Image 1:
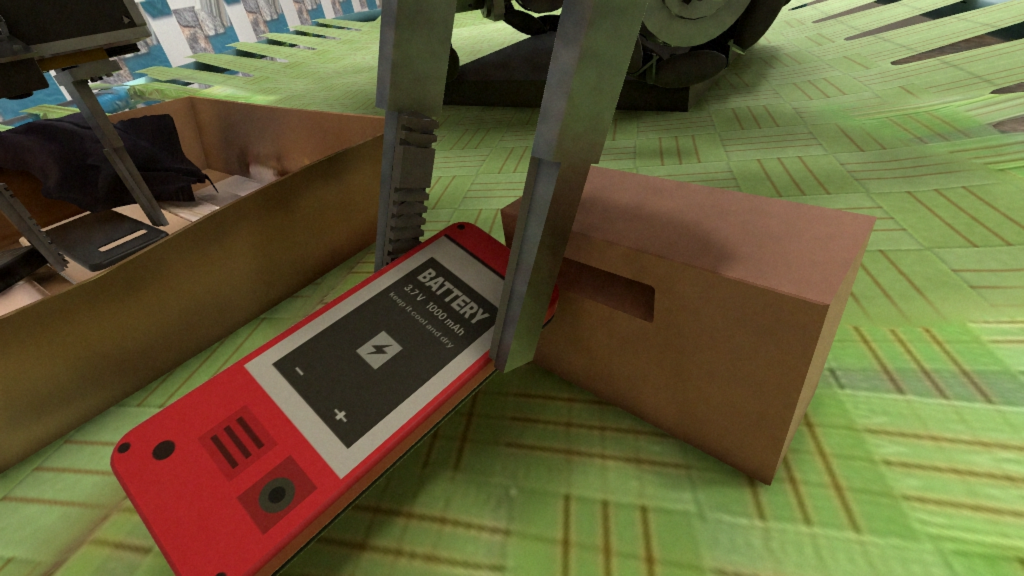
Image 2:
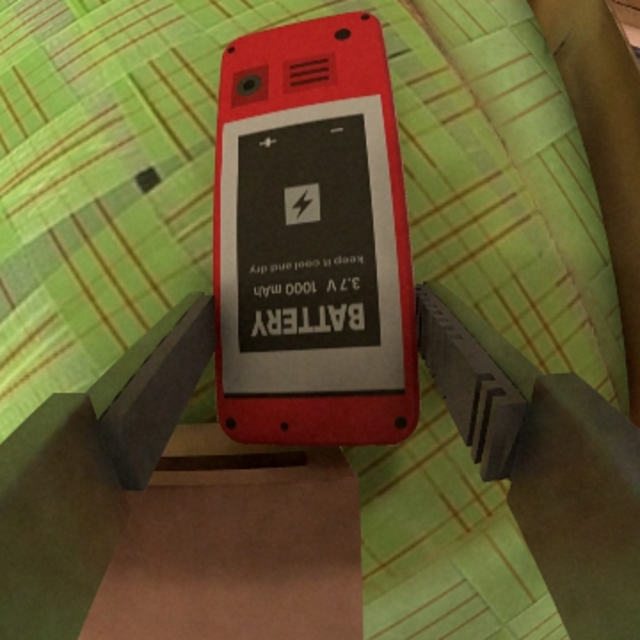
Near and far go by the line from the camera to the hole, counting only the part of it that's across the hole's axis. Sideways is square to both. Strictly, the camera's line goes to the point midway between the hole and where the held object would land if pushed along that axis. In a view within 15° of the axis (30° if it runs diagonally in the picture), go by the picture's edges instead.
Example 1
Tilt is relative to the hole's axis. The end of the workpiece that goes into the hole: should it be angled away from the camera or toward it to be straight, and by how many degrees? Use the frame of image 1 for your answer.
Away from the camera, 3°
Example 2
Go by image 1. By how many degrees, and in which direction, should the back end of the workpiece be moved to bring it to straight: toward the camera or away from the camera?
3°, toward the camera
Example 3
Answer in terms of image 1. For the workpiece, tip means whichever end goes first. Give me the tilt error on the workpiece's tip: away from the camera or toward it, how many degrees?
Toward the camera, 3°
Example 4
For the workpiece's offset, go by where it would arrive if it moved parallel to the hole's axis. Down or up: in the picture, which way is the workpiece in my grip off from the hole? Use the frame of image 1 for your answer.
up
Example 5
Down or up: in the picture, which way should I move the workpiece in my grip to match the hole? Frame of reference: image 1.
down
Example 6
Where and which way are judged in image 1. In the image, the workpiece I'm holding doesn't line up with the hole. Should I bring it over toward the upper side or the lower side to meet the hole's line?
lower
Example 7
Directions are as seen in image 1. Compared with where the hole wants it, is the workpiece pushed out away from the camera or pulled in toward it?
Pushed out
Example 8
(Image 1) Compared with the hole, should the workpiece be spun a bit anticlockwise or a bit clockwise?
anticlockwise
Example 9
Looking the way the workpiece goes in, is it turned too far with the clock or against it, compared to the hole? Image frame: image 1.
With it
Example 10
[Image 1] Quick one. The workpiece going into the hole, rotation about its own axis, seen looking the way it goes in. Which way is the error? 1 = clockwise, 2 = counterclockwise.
1
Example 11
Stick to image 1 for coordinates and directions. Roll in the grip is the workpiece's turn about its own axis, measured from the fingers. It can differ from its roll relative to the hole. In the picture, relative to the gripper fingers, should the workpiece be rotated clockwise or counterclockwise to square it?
It should be rotated counterclockwise.
